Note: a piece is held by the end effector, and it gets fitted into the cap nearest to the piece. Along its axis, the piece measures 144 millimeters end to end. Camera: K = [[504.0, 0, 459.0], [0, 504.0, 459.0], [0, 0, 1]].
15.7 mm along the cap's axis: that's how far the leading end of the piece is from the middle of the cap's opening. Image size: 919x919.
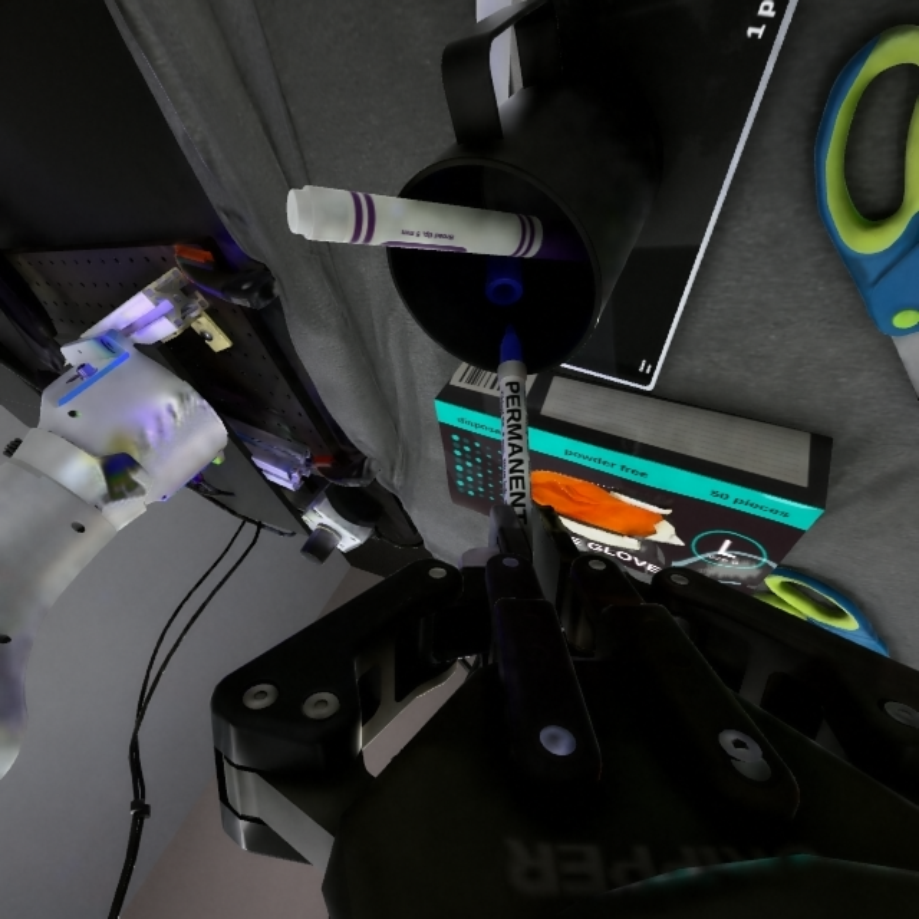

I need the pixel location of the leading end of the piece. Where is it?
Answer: (509, 325)
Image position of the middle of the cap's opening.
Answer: (504, 292)
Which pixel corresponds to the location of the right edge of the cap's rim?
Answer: (515, 291)
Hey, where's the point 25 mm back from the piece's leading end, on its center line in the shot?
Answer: (512, 373)
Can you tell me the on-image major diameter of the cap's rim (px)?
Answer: 22
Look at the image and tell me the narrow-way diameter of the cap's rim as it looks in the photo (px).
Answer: 16
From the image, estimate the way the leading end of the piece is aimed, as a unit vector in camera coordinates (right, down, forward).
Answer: [0.01, -0.89, 0.45]
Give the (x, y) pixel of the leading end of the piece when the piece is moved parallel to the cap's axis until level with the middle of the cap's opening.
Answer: (509, 297)
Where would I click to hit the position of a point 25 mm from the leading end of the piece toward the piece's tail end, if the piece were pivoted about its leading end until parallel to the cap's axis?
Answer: (510, 373)
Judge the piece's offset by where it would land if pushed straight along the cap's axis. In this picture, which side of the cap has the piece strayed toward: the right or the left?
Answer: It has strayed toward the right.
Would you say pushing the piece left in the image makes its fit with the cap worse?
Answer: No
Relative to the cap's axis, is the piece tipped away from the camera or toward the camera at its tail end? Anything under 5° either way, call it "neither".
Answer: neither
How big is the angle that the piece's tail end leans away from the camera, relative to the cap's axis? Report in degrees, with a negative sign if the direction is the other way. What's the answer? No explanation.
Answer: 0
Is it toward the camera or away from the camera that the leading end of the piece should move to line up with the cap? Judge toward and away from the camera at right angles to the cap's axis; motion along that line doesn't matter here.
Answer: toward
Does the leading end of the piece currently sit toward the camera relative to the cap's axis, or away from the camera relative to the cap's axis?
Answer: away
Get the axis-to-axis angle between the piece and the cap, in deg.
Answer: 1
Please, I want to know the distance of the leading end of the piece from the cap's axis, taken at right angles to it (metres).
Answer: 0.0036
